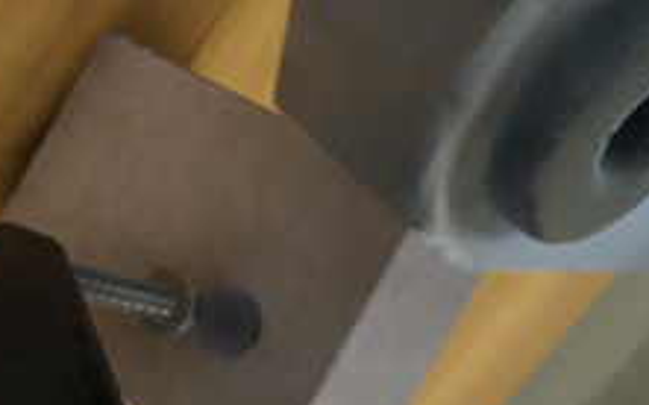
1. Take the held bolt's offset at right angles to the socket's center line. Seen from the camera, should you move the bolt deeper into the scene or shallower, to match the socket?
Shallower

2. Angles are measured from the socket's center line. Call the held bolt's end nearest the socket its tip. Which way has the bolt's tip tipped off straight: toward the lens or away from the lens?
Toward the lens, by 4°.

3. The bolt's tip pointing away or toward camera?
toward

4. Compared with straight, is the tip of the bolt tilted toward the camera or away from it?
The tip is tilted 4° toward the camera.

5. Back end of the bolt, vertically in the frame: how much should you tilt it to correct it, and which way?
3°, up
